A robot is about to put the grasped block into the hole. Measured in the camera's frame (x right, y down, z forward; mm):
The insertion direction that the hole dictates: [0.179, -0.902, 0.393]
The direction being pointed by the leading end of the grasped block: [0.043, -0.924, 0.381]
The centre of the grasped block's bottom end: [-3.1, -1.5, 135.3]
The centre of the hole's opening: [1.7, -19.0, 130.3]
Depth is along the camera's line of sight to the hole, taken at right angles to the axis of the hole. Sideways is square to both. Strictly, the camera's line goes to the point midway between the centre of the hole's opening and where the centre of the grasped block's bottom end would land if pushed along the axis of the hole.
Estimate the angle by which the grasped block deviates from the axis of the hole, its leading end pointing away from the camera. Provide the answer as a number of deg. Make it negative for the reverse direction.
0
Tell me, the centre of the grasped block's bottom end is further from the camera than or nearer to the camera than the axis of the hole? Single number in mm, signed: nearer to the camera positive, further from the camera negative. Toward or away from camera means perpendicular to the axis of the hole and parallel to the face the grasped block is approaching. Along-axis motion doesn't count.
-12
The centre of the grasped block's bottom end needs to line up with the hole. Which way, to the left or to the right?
Right
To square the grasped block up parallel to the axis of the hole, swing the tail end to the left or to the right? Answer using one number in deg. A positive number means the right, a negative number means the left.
-8
